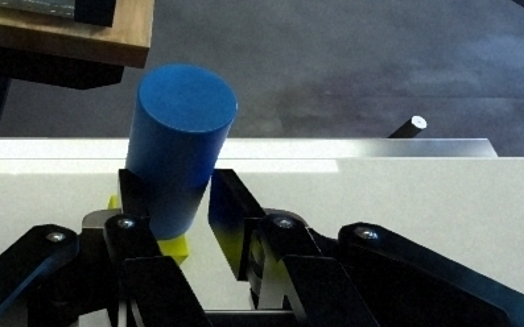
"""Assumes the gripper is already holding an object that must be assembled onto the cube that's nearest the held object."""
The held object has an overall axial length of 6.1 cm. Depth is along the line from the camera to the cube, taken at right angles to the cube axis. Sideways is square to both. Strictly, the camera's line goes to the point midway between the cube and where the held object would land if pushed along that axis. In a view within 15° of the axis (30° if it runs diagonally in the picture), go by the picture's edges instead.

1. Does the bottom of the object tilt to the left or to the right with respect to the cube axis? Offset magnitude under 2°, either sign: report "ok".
Right

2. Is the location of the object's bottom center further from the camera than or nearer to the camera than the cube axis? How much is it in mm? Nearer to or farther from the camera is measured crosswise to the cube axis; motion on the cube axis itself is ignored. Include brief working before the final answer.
Bottom at [156, 207], cube at [149, 224]
Gap along the axis ≈ 6.1 mm
Pushed straight on, it lands at [153, 213]
Its miss has a component of 11.4 px further from the camera
Scale that way ≈ 2.25 px/mm
Offset = 11.4 / 2.25 = 5.1 mm
Answer: Further, 5.1 mm

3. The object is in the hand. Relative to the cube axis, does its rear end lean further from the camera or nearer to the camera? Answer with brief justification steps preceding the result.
If it were straight, the object would be seen about 26° from end-on
It's seen about 35° from end-on
Its rear end leans 35 - 26 = 9° further from the camera, so its bottom points nearer to the camera
Answer: Further

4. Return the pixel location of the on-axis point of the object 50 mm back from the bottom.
[182, 121]

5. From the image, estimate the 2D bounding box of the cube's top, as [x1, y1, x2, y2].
[110, 190, 190, 261]

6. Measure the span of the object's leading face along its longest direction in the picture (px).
77 px

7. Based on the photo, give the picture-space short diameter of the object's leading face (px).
62 px

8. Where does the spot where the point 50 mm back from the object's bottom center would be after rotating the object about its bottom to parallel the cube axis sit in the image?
[190, 143]

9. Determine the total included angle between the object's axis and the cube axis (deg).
10°
